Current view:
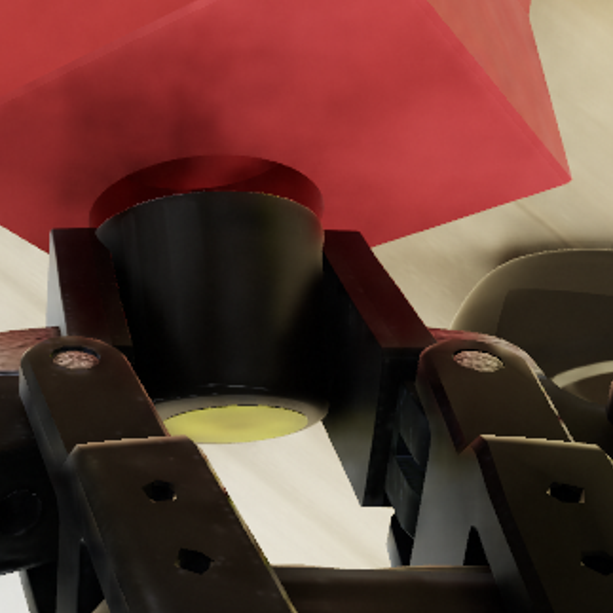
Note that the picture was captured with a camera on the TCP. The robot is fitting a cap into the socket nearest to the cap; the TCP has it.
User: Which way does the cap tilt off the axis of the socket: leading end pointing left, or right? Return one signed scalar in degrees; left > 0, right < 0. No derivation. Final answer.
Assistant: -0.6

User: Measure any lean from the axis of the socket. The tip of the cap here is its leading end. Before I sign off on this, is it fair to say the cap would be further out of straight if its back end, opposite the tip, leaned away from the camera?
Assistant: Yes

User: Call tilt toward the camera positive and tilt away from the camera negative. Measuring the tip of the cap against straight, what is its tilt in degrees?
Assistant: +6.3°

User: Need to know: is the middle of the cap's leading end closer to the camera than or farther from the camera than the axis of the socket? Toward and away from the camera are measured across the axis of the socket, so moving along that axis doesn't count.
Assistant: Closer

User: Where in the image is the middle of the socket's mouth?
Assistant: [204, 218]

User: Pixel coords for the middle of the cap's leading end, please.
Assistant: [205, 238]

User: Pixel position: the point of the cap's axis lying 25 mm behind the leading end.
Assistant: [219, 412]

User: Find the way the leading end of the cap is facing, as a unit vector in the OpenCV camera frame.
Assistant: [-0.01, -0.91, 0.40]

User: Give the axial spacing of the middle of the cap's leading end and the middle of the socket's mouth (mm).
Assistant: 8 mm

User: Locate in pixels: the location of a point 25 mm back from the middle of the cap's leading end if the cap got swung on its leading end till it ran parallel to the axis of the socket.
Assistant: [220, 406]

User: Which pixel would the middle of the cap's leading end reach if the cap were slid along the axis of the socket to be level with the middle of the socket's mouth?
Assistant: [201, 188]
